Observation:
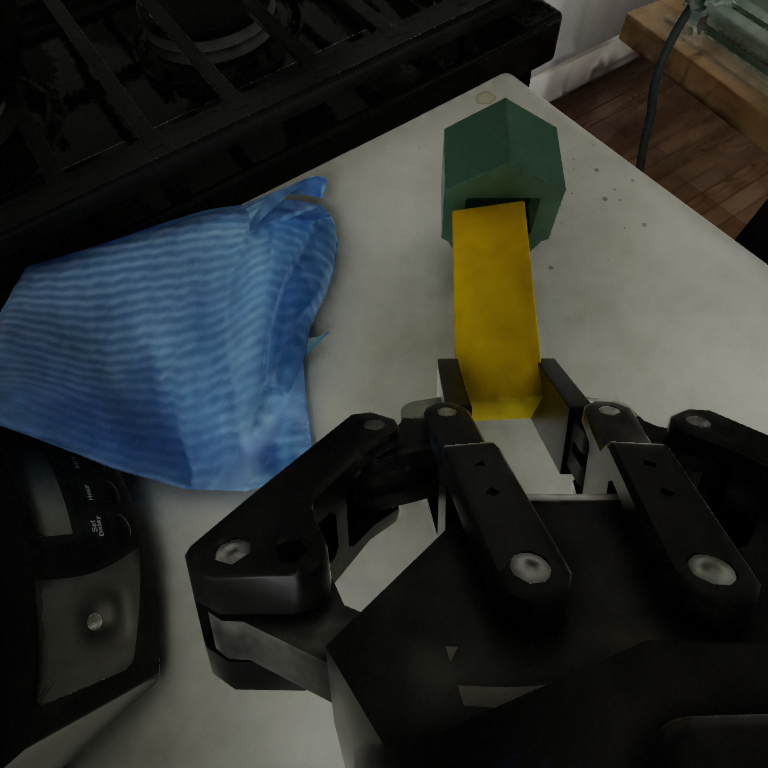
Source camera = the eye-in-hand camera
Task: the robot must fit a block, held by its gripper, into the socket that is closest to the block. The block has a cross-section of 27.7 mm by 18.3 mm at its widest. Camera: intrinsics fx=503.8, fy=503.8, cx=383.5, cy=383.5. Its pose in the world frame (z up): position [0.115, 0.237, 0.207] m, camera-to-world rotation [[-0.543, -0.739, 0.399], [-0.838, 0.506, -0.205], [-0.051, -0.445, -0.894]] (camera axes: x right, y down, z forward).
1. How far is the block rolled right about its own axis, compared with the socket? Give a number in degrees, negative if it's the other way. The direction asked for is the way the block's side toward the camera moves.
-11

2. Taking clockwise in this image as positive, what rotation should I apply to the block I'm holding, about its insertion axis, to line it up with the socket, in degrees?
+11°

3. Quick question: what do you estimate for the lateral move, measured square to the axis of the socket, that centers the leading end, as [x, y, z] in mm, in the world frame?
[-2.5, -3.5, 0.4]

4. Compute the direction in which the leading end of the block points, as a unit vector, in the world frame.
[0.81, -0.58, 0.00]

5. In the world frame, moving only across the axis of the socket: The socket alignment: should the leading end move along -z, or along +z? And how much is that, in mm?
+z, 0.4 mm

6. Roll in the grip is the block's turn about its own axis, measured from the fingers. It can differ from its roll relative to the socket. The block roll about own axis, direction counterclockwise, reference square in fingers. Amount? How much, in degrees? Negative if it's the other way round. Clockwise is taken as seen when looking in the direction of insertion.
11

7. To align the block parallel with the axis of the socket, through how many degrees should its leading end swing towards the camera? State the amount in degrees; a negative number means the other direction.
0

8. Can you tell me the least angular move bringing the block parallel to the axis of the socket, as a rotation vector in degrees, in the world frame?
[0, 0, 0]

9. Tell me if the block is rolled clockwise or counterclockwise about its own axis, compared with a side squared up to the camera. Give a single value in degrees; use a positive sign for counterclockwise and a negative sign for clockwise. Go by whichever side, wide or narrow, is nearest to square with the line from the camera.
1

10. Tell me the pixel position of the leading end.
(488, 221)

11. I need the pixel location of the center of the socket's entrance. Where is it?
(499, 216)

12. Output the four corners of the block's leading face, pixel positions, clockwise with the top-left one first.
(451, 209), (524, 199), (524, 232), (456, 241)

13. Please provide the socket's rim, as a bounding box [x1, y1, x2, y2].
[461, 197, 541, 233]

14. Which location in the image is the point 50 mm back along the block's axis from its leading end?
(495, 326)

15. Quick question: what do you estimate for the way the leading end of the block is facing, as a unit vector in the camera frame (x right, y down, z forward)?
[0.05, -0.90, 0.44]

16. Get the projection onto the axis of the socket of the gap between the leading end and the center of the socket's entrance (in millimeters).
2.3 mm

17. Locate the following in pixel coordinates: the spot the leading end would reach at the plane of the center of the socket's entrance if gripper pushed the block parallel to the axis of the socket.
(488, 217)
